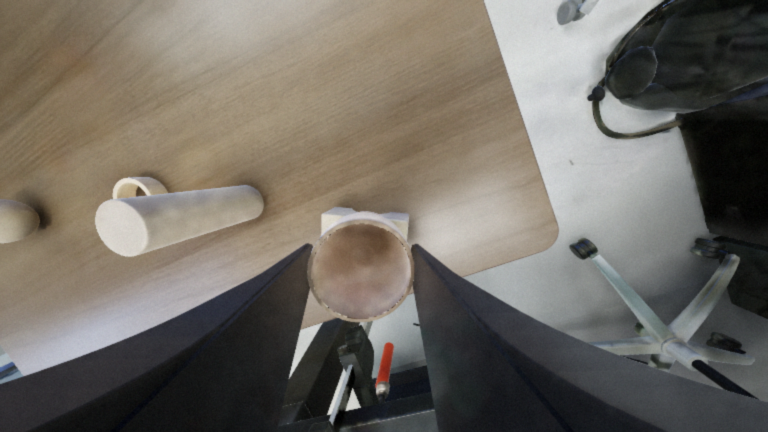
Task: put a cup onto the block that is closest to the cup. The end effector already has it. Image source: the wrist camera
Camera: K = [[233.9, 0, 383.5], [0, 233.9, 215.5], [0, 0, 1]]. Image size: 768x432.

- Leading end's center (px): (365, 241)
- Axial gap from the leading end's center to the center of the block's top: 5.7 mm
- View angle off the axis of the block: 21.8 degrees
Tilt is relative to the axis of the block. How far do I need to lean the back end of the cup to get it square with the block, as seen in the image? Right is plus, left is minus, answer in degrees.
-10.9°
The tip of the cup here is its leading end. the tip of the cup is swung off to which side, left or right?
left
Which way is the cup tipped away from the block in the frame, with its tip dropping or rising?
dropping
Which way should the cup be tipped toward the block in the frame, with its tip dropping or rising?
rising
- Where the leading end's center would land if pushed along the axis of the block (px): (366, 238)
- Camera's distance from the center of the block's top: 16.5 cm
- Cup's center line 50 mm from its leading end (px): (362, 266)
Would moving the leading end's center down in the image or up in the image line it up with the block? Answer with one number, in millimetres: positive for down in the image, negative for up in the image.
-0.8
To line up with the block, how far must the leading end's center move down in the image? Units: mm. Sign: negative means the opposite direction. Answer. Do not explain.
-0.8
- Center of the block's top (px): (362, 237)
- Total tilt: 12.1 degrees
